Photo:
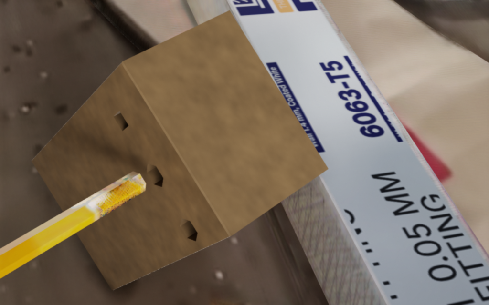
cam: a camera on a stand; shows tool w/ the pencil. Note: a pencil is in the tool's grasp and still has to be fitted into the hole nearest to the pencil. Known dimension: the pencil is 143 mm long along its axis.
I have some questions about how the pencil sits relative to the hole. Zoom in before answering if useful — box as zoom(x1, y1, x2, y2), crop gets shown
zoom(60, 100, 200, 240)
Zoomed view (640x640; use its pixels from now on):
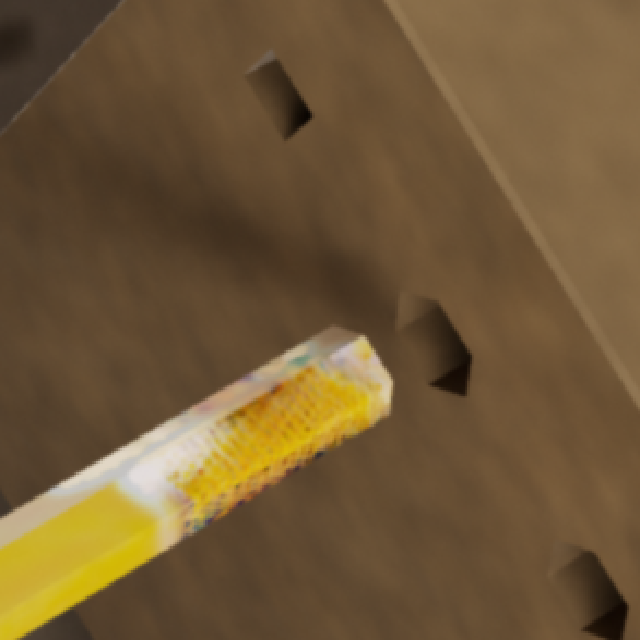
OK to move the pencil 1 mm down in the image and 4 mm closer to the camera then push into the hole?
Not yet. That move goes the wrong way. Shift the pencil 1 mm down in the image and 4 mm farther from the camera. Then slide it straight in.
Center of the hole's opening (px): (432, 343)
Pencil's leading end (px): (361, 369)
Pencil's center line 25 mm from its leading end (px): (97, 525)
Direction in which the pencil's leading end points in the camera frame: [0.71, -0.44, 0.55]
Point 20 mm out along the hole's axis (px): (233, 461)
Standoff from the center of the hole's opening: 9 mm
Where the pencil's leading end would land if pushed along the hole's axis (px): (447, 319)
